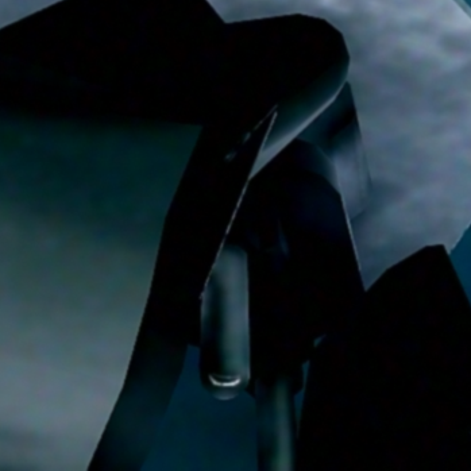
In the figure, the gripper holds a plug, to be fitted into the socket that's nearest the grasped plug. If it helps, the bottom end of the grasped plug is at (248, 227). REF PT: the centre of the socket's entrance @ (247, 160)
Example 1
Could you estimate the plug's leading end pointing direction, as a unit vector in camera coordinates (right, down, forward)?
[-0.03, -0.53, 0.85]

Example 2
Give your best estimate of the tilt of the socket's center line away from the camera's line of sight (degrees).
44.4 deg

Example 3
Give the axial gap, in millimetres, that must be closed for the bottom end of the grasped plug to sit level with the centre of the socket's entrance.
6.3 mm

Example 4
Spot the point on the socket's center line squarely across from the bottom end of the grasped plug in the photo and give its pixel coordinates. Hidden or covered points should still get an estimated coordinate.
(246, 199)

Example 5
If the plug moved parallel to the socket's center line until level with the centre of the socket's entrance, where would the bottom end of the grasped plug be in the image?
(249, 188)

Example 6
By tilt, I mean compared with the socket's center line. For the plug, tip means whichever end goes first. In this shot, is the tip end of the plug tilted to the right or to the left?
It's tilted to the left.

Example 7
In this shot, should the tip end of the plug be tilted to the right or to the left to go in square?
It should be tilted to the right.

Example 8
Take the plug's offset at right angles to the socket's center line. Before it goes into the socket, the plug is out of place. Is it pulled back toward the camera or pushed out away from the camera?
Pushed out

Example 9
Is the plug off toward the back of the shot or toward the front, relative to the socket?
Toward the back

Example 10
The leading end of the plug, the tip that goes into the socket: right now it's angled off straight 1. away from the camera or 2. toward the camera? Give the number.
1
